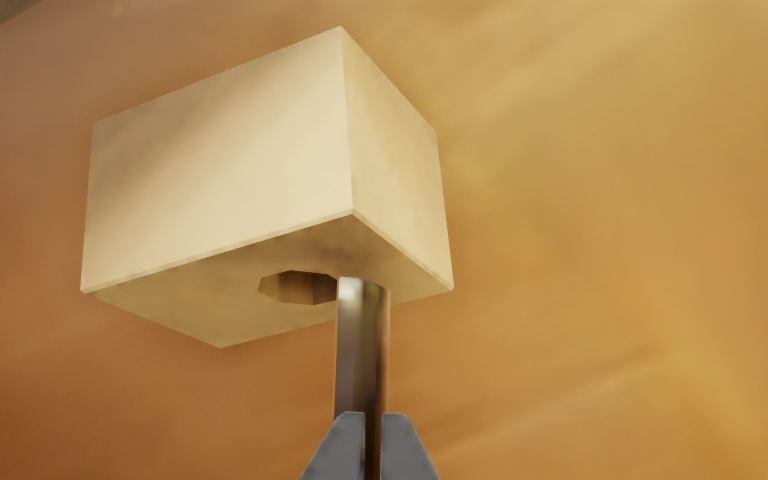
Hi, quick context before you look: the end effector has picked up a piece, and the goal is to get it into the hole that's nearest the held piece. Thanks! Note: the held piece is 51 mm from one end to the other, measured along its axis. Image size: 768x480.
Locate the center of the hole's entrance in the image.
(302, 288)

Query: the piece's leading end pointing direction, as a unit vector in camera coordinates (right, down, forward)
[0.02, -0.95, 0.32]

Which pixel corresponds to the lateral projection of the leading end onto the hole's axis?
(303, 314)

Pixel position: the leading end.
(363, 282)

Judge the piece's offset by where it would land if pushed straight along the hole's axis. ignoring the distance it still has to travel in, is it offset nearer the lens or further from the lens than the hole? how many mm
nearer the lens, 11.2 mm

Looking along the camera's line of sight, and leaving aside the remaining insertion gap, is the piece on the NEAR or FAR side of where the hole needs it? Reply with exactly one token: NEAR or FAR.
NEAR

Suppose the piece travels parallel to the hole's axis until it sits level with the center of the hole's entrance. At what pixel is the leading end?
(362, 255)

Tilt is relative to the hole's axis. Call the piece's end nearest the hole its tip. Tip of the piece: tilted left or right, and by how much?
Right by 5°

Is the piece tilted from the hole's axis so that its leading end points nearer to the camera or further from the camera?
nearer

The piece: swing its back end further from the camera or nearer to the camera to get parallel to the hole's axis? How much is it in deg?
7 degrees nearer

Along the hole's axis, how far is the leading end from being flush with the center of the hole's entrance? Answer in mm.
4.1 mm
